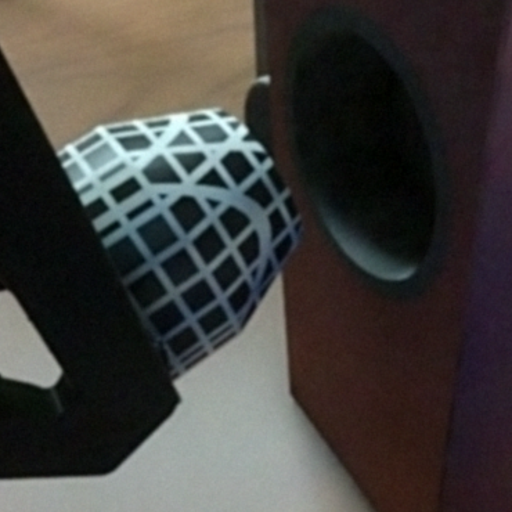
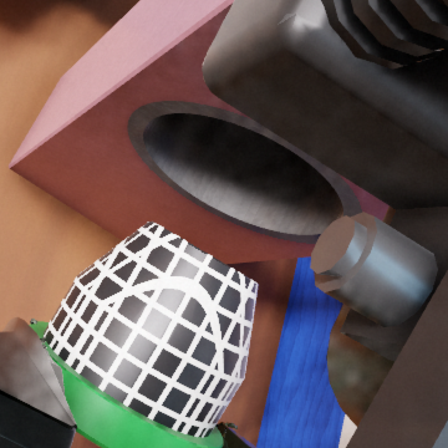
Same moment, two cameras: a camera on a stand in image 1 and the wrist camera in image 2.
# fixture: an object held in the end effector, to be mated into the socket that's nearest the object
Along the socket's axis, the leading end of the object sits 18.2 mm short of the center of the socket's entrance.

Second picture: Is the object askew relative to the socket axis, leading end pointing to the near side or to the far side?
near side
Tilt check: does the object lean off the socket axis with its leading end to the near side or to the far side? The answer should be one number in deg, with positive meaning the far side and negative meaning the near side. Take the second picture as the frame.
-17
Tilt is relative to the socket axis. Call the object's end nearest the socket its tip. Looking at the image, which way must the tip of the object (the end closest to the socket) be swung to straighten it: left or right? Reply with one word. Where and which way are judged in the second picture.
left
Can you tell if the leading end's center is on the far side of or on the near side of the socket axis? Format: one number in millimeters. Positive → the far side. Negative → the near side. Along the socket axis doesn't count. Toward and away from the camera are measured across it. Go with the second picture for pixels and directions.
-3
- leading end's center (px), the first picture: x=258, y=174
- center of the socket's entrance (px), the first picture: x=354, y=159
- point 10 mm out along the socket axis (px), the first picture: x=304, y=175
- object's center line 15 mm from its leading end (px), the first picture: x=180, y=226
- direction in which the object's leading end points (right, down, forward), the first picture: [0.80, -0.56, 0.22]
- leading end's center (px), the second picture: x=204, y=251
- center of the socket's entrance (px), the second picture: x=238, y=178
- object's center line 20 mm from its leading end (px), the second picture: x=152, y=337
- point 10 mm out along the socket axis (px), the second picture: x=218, y=219
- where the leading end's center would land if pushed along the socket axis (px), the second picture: x=242, y=175
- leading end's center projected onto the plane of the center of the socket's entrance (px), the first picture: x=352, y=145
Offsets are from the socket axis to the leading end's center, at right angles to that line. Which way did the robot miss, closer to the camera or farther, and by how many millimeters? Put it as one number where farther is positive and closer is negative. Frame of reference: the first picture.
-1 mm
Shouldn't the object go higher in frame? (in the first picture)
No
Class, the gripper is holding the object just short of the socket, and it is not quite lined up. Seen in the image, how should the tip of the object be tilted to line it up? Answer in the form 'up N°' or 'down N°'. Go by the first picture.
down 16°
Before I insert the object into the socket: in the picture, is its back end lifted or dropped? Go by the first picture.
Dropped
